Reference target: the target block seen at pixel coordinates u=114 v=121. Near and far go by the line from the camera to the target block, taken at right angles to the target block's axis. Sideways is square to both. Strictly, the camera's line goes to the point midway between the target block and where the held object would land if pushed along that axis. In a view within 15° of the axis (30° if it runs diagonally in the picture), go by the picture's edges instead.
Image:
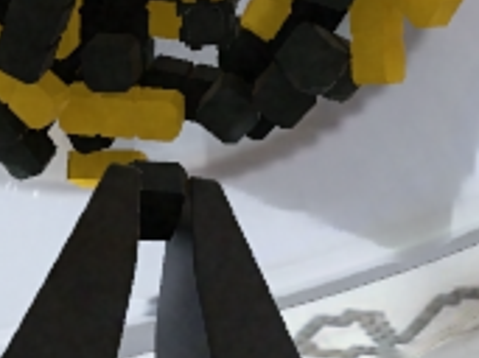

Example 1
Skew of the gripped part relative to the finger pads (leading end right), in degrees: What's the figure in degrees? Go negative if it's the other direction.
0
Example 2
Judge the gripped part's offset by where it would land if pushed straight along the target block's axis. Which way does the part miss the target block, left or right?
right
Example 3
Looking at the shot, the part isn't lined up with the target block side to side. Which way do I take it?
Left
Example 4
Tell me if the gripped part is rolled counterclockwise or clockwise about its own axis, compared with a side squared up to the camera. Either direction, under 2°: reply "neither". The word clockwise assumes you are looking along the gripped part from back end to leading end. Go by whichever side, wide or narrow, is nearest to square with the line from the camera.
clockwise
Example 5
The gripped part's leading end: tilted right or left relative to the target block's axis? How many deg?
left, 15°
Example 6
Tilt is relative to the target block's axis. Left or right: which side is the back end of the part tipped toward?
Right
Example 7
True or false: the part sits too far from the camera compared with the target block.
False
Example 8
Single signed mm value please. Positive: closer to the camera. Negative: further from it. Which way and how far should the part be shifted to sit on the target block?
-5.3
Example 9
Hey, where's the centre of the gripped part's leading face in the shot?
x=153, y=186
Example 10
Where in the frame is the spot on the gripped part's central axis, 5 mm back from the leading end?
x=154, y=209
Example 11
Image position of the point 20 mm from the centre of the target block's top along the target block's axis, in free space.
x=75, y=185
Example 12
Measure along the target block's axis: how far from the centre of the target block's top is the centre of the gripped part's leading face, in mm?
19.0 mm
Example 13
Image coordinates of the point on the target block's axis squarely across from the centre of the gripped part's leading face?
x=77, y=181
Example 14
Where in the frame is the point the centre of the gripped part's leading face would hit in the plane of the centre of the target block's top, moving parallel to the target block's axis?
x=179, y=122
